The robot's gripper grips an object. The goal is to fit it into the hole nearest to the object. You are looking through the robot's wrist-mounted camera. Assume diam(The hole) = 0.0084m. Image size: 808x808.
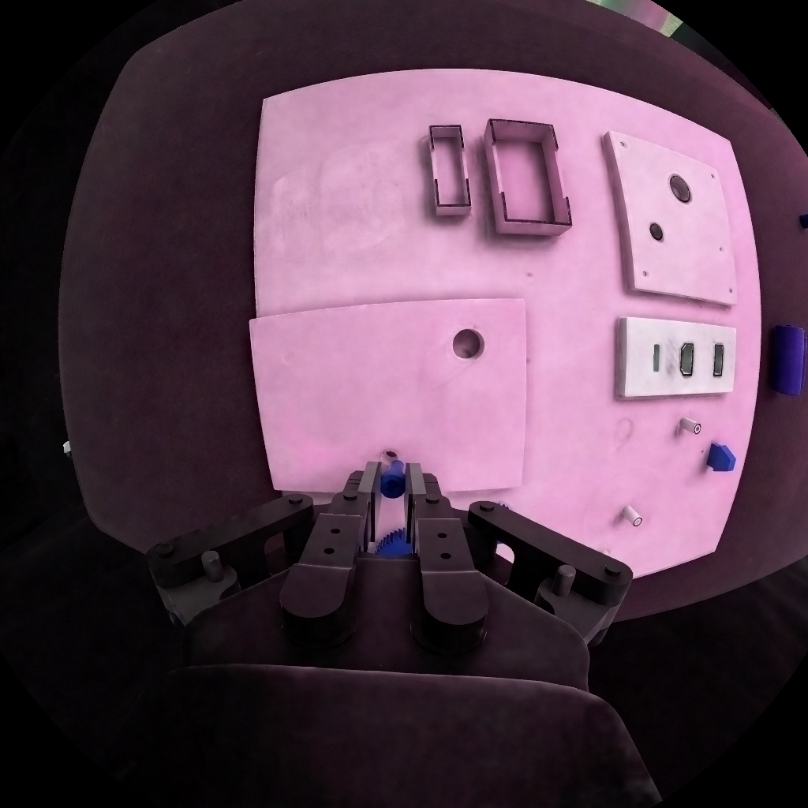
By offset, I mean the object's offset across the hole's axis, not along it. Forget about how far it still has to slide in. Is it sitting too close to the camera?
No

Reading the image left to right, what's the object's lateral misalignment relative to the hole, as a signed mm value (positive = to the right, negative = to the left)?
+5.0 mm

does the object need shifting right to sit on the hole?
no

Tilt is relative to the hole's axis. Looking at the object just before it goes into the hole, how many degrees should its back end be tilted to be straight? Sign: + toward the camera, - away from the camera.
-3.4°
